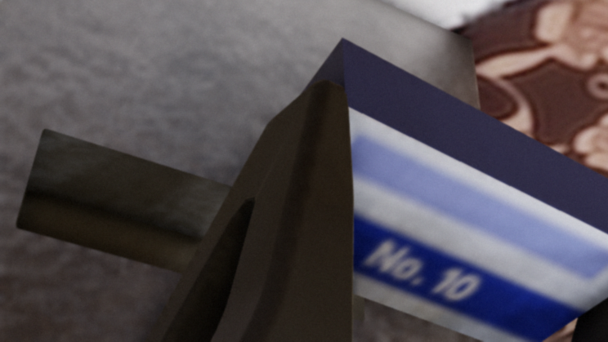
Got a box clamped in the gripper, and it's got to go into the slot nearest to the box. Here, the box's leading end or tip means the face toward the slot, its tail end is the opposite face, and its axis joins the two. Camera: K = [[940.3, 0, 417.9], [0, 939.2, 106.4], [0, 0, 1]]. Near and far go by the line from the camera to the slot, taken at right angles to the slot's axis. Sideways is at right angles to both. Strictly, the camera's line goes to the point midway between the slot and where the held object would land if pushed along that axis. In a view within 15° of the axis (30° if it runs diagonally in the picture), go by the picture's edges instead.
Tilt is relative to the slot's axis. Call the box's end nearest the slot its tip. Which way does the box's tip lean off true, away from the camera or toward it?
Toward
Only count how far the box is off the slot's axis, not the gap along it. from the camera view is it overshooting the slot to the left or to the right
to the right
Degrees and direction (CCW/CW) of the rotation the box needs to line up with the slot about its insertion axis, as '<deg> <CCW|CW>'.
1.8 CCW
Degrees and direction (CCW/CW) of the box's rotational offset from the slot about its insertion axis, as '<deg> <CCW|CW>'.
1.8 CW
